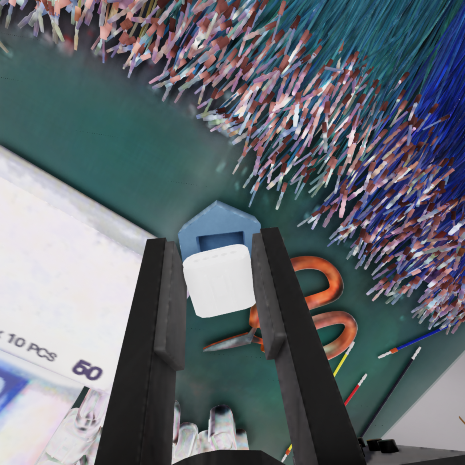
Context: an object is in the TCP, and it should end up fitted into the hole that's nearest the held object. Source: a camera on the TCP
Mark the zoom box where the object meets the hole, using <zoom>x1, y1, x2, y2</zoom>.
<zoom>160, 200, 300, 340</zoom>
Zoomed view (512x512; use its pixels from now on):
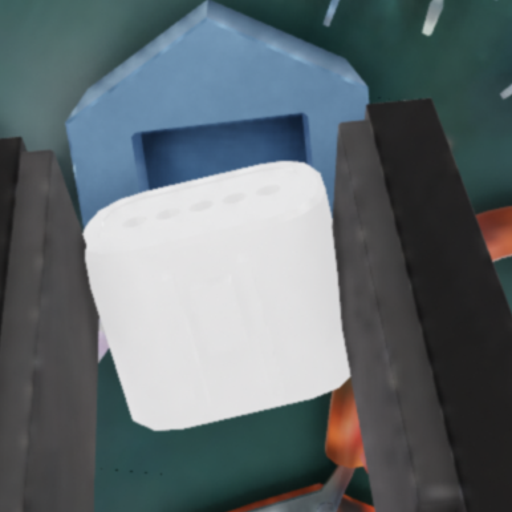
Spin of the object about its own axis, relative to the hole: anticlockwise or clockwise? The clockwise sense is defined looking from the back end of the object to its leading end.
Anticlockwise
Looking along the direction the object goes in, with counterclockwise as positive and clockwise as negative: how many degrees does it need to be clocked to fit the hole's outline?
-7°
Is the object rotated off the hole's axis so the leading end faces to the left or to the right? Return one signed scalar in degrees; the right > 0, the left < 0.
0
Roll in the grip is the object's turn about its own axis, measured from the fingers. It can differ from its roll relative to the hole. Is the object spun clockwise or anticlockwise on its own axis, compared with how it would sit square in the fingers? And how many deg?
Anticlockwise, 8°
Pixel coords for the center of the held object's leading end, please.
x=222, y=255
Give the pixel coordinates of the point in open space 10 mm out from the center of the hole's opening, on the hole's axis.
x=228, y=209
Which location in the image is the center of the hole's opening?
x=227, y=188
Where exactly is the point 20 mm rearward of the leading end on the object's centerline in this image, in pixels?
x=224, y=332
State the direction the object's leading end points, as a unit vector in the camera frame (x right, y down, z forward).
[-0.06, -0.27, 0.96]
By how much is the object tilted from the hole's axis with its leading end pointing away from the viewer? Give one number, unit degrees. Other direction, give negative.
-1
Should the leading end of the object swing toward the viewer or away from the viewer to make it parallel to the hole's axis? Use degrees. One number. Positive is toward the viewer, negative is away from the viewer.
-1
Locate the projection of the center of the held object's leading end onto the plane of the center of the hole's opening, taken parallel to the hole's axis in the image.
x=221, y=175
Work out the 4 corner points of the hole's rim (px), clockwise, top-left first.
x=130, y=133, x=307, y=112, x=320, y=240, x=150, y=261
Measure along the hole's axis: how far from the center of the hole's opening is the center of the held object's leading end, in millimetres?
33.0 mm
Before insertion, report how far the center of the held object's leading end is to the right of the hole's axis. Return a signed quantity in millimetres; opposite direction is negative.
-1.0
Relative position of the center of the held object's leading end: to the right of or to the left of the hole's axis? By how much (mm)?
Left, 1.0 mm
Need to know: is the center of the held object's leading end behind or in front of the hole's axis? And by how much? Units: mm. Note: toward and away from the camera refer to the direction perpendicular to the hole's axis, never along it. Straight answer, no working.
In front, 2.3 mm
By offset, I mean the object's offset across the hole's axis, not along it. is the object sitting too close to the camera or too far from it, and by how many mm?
too close to the camera, 2.3 mm
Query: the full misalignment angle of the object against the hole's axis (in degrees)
1°
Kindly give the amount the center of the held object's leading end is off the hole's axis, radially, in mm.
2.5 mm
